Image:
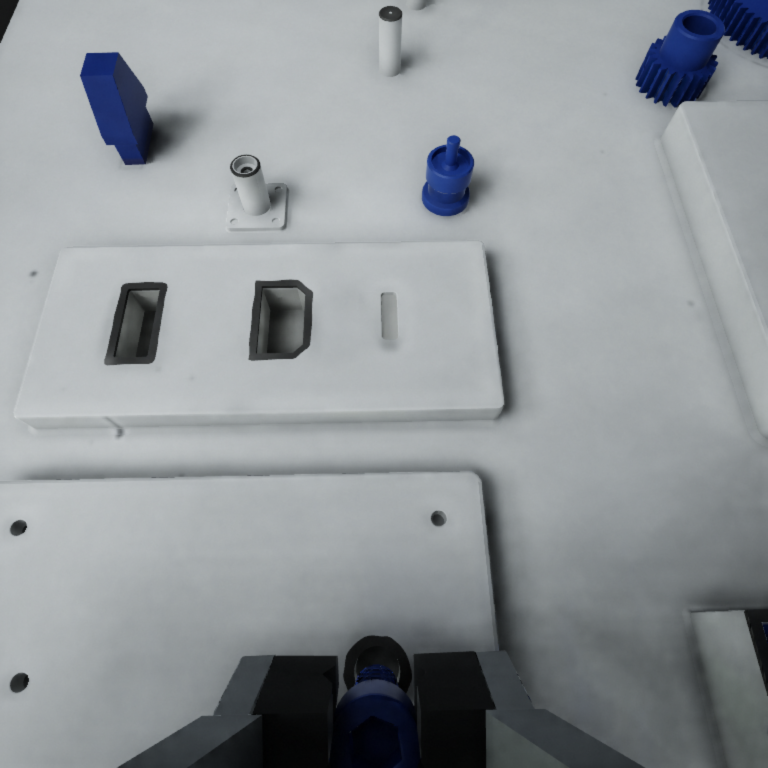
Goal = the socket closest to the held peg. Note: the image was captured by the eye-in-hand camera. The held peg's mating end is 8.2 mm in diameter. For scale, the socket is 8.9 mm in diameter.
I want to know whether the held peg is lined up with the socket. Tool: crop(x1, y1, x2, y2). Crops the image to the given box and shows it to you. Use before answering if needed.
crop(330, 590, 500, 760)
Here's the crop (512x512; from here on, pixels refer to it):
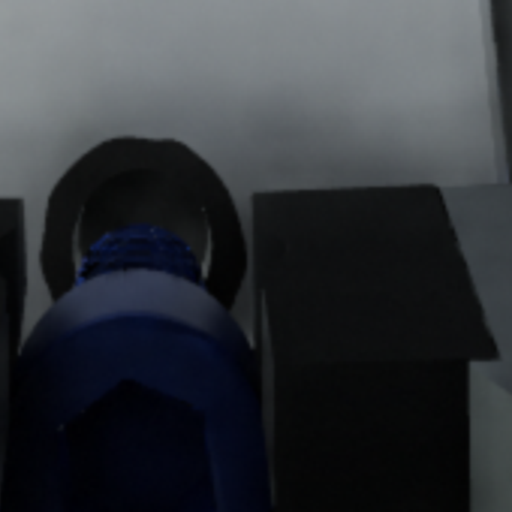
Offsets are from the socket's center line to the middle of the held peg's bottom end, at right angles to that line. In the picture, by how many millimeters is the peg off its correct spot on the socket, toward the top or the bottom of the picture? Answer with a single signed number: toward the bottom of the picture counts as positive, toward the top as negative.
+2.5 mm
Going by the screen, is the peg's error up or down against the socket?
The error is down on the screen.
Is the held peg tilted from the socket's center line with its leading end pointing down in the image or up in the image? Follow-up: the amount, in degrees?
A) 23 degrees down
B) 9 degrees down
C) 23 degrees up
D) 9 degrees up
D
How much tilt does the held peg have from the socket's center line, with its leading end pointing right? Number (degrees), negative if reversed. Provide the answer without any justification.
0
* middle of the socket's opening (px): (142, 246)
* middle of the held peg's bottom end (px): (139, 294)
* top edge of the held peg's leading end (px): (139, 220)
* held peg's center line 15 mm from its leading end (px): (137, 374)
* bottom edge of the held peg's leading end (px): (139, 369)
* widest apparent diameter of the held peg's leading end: 148 px
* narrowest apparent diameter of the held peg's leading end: 131 px
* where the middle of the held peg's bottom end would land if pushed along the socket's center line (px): (139, 291)
